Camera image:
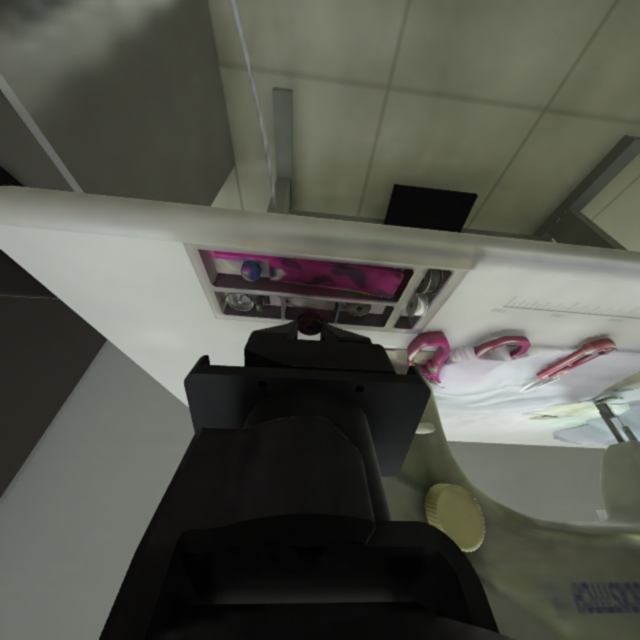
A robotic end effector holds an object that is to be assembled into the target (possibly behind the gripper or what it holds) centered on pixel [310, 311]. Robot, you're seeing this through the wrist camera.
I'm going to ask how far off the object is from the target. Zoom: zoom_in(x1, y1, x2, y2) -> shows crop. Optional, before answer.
zoom_in(250, 260, 350, 360)
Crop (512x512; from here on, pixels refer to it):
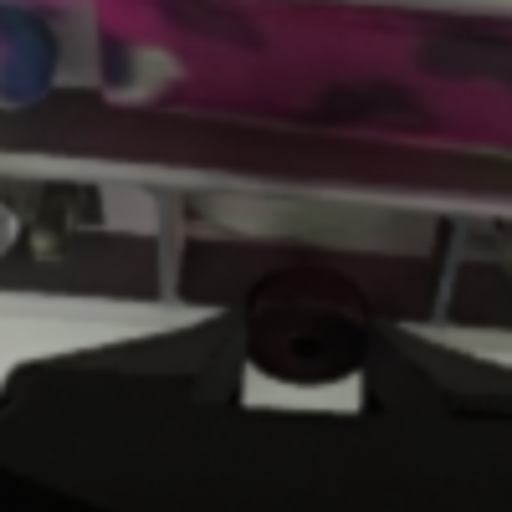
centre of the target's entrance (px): x=308, y=261
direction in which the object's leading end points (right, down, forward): [0.01, -0.73, 0.68]
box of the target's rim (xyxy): [167, 189, 458, 325]

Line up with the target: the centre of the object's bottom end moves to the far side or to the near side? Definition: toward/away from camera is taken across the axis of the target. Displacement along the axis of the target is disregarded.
near side
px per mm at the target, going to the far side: 3.9

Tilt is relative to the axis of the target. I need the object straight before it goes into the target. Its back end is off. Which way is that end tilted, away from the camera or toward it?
Toward the camera.

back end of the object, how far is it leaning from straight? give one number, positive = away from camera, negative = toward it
-6.1°
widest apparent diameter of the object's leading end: 125 px
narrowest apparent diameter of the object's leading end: 85 px
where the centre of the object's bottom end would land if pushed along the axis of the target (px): x=309, y=290
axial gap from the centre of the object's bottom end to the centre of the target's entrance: 4 mm
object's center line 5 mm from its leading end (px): x=307, y=330
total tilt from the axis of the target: 6.1 degrees
